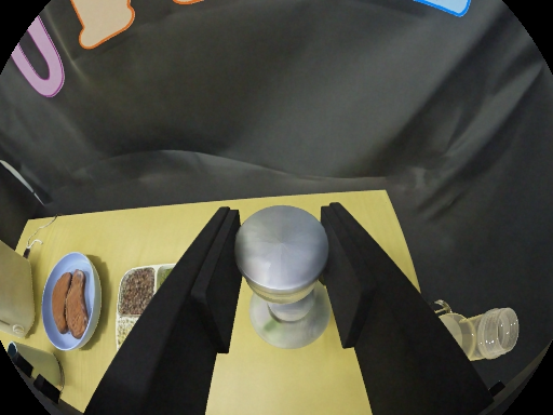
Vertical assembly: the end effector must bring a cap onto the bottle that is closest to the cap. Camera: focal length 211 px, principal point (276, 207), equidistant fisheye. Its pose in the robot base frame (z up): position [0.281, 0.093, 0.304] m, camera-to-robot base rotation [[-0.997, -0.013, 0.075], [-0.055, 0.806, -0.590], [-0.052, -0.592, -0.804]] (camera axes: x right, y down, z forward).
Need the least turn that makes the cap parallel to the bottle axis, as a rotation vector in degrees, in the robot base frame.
[1, 1, 0]
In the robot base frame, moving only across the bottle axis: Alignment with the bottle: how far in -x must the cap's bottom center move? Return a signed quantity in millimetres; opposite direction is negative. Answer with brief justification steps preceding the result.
Move right ≈ 3.6 mm, along [-1.00, -0.06, 0.00]
Move down in the image ≈ 1.9 mm, along [-0.06, 1.00, 0.00]
x: 3.6 × -1.0 + 1.9 × -0.06 = -3.7 mm
Final answer: 3.7
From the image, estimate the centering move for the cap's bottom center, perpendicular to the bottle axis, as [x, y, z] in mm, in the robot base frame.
[-3.7, 1.7, 0.0]
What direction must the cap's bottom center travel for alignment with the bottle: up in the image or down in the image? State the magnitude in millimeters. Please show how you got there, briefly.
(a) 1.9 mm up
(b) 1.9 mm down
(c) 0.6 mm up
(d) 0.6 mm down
Bottom at (282, 267), bottle at (290, 291)
Gap along the axis ≈ 32.6 mm
Pushed straight on, it lands at (283, 288)
Its miss has a component of 3.4 px up in the image
Scale that way ≈ 1.81 px/mm
Offset = 3.4 / 1.81 = 1.9 mm
Final answer: b
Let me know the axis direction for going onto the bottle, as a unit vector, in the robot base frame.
[0.00, 0.00, -1.00]
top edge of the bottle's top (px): (290, 267)
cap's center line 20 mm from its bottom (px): (281, 246)
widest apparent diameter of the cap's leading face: 75 px
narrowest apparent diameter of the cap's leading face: 69 px
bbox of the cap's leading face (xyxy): [244, 234, 319, 304]
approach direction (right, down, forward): [0.05, 0.59, 0.80]
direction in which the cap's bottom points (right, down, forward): [0.03, 0.58, 0.82]
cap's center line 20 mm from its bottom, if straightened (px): (280, 245)
